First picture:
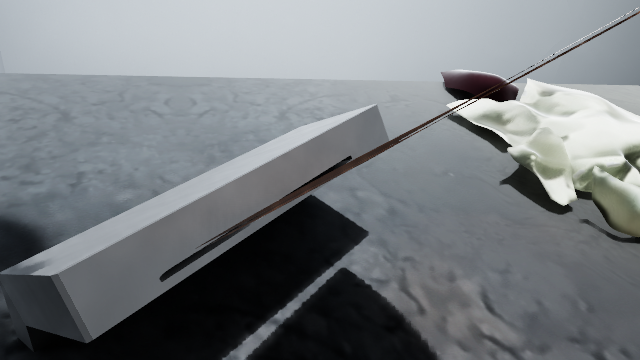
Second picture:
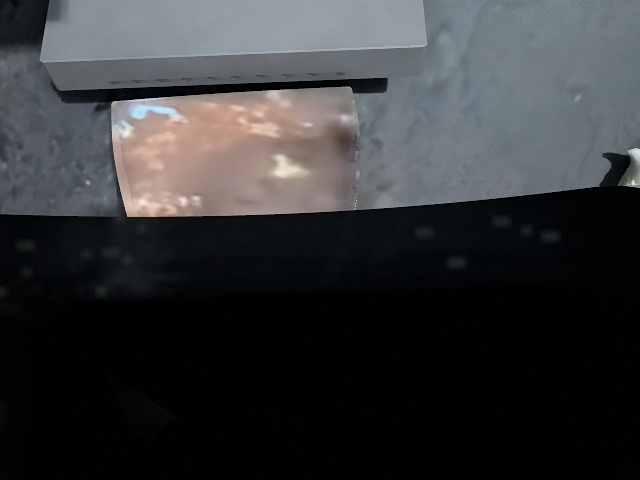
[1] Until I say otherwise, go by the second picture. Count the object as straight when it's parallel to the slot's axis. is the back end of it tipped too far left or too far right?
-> right
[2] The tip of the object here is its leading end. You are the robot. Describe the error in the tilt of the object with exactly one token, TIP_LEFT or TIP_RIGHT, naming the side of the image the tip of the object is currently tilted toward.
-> TIP_LEFT
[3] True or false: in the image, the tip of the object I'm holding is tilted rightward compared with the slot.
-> False
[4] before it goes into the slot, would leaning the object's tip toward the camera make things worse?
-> no
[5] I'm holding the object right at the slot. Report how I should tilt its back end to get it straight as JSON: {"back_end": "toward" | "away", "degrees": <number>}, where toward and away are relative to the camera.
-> {"back_end": "away", "degrees": 14}
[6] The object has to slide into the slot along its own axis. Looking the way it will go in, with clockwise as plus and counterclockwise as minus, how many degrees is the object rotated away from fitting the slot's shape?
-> +5°
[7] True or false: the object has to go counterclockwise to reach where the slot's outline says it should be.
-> True.
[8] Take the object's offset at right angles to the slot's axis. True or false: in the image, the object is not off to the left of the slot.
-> True
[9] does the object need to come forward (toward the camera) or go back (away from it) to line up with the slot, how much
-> back, 1.1 mm
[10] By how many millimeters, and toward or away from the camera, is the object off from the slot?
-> 1.1 mm toward the camera.
